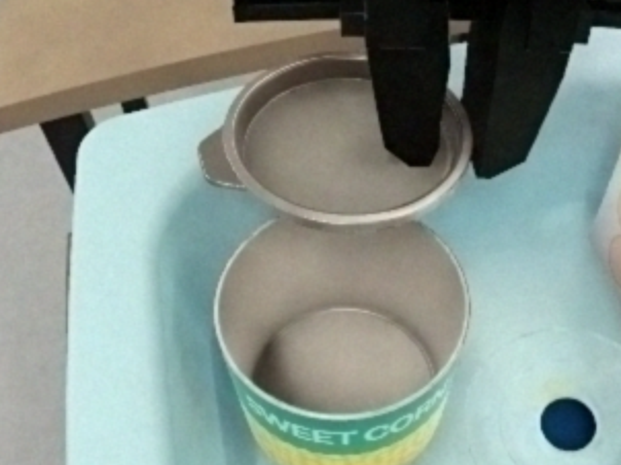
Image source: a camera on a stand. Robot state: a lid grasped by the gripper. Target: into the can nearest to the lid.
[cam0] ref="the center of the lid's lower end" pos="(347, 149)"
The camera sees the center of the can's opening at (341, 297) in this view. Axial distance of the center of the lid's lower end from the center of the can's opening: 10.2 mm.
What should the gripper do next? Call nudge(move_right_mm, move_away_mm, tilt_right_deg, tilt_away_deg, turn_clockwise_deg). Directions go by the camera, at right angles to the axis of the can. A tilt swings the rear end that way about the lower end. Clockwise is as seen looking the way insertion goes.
nudge(-2.7, -37.8, -3, 1, 0)
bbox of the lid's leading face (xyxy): [241, 82, 452, 235]
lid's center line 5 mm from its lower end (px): (348, 135)
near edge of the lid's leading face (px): (351, 235)
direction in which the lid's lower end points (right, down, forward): [0.10, 0.62, 0.77]
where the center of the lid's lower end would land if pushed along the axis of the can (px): (348, 177)
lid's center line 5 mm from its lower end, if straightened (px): (347, 135)
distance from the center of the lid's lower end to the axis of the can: 37.9 mm
